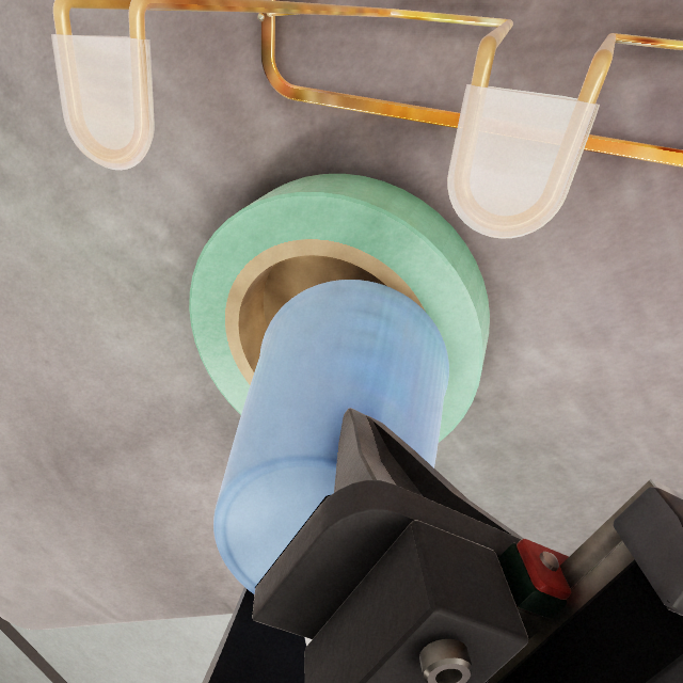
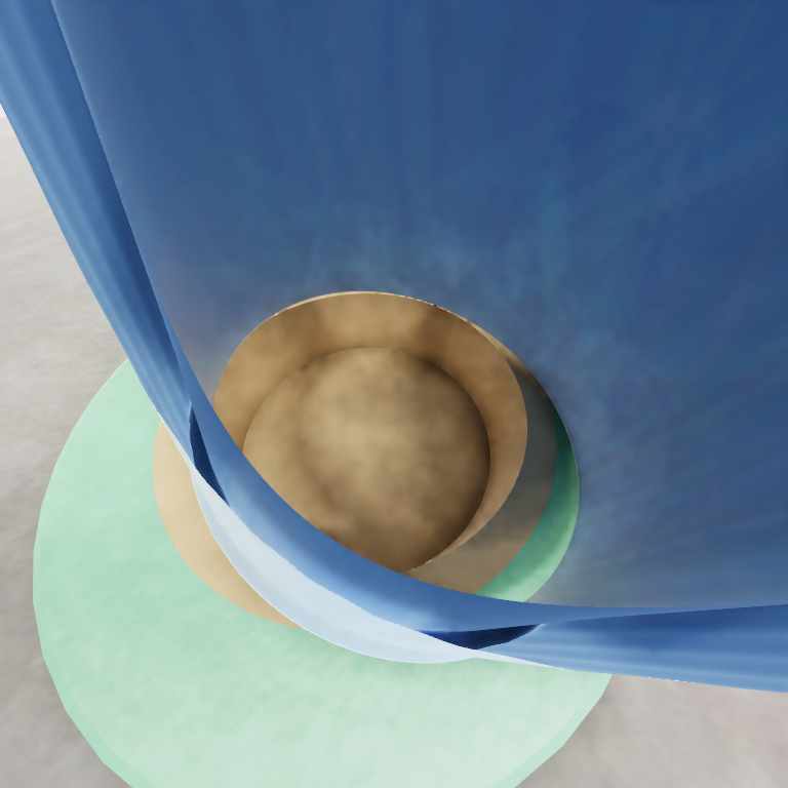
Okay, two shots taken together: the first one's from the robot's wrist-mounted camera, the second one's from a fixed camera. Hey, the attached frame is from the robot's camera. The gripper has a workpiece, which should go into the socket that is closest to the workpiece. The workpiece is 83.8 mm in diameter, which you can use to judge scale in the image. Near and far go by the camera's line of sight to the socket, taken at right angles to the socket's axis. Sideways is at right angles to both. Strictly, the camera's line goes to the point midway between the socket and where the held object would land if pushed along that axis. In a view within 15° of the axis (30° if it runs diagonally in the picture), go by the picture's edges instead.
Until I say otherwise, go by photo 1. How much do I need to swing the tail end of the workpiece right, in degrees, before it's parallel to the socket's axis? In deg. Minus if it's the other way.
-7
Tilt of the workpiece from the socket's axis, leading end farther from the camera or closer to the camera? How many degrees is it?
farther, 11 deg
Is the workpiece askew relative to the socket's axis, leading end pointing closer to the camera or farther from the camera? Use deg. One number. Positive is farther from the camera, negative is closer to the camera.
11
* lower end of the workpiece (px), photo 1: [352, 370]
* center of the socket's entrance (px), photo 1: [325, 346]
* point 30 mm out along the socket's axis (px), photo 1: [301, 380]
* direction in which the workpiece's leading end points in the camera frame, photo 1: [0.12, -0.39, 0.91]
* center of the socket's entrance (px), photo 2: [365, 385]
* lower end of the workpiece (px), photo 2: [417, 397]
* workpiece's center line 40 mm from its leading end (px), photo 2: [541, 182]
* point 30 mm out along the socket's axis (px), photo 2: [356, 286]
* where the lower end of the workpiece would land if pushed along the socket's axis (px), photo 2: [413, 419]
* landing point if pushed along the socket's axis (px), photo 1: [359, 358]
